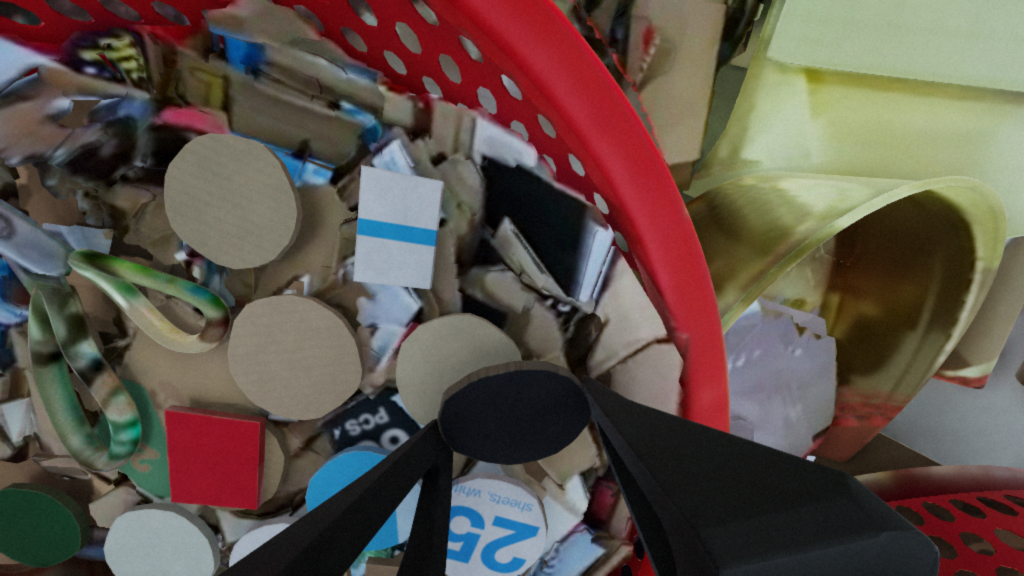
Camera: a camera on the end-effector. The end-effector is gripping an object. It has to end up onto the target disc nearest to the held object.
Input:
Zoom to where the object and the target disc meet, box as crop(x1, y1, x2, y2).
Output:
crop(270, 126, 720, 576)
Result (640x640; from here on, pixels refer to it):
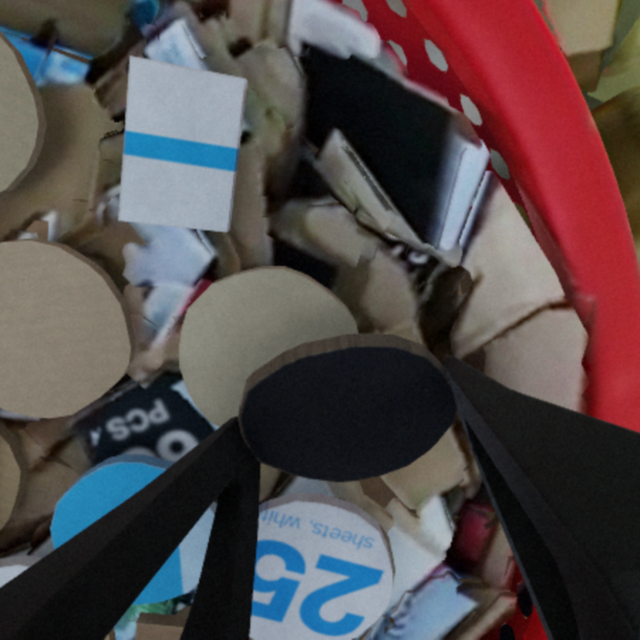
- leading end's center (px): [348, 408]
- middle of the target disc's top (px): [269, 359]
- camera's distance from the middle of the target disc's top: 14.6 cm
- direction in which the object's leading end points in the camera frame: [-0.08, -0.51, 0.85]
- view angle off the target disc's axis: 28°
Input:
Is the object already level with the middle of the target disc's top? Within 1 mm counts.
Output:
no
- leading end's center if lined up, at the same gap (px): [252, 414]
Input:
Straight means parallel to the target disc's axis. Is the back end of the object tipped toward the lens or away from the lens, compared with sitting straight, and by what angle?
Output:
Away from the lens, 20°
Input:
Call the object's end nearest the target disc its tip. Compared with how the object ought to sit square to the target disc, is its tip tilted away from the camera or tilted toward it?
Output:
Toward it
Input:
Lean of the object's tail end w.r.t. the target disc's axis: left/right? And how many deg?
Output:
6° right
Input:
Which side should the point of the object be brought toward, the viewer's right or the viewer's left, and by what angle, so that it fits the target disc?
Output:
The viewer's right, 6°
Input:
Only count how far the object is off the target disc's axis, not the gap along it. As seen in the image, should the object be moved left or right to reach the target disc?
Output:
Left
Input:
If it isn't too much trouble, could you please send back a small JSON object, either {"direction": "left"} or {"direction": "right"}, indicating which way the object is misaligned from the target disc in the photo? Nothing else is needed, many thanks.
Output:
{"direction": "right"}
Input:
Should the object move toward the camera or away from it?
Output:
away
